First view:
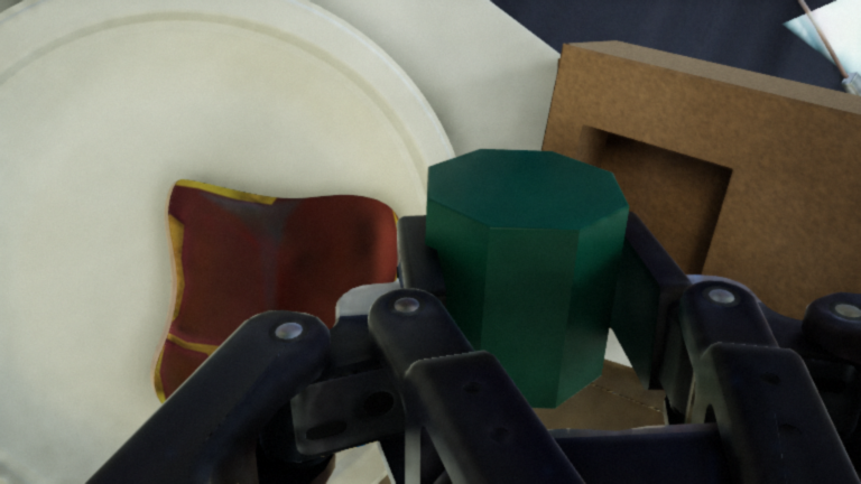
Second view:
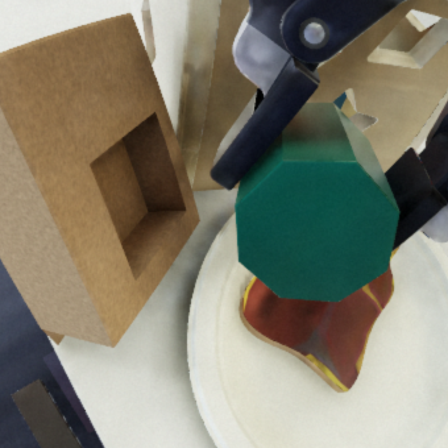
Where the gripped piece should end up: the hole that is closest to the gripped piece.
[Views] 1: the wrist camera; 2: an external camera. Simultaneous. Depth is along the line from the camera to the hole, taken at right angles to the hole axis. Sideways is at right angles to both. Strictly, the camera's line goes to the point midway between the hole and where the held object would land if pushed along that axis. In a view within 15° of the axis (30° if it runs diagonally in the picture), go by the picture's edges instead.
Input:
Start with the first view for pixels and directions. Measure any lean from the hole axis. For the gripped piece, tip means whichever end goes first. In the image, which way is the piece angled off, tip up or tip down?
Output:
Tip up
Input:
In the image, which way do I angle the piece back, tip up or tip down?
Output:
Tip down
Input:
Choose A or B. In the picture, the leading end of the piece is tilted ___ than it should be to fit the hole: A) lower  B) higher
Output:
B
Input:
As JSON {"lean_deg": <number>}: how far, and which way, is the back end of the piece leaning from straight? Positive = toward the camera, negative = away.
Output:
{"lean_deg": -11}
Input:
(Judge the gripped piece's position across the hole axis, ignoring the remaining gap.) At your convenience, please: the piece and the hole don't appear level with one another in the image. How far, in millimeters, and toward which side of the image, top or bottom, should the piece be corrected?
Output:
Toward the bottom, 2 mm
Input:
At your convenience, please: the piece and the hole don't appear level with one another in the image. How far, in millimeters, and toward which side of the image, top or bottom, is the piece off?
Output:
Toward the top, 2 mm
